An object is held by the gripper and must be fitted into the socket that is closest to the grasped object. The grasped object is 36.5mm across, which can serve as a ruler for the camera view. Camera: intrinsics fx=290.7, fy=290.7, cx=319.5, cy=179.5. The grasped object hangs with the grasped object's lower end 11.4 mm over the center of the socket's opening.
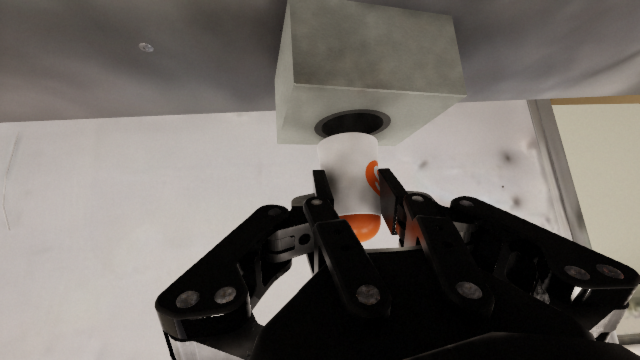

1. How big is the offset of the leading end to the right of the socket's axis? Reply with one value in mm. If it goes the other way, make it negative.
-4

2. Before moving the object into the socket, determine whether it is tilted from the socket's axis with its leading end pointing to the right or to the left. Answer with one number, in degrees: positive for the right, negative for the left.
0

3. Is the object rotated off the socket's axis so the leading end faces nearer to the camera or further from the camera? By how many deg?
5° further

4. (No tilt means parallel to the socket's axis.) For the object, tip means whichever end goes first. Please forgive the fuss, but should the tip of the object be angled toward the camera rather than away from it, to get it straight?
Yes
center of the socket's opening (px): [352, 126]
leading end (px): [347, 146]
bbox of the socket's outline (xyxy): [321, 112, 383, 138]
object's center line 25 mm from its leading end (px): [350, 185]
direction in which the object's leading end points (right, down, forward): [-0.05, -0.95, 0.31]
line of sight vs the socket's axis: 68°
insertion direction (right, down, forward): [-0.07, -0.97, 0.22]
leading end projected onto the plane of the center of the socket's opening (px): [345, 128]
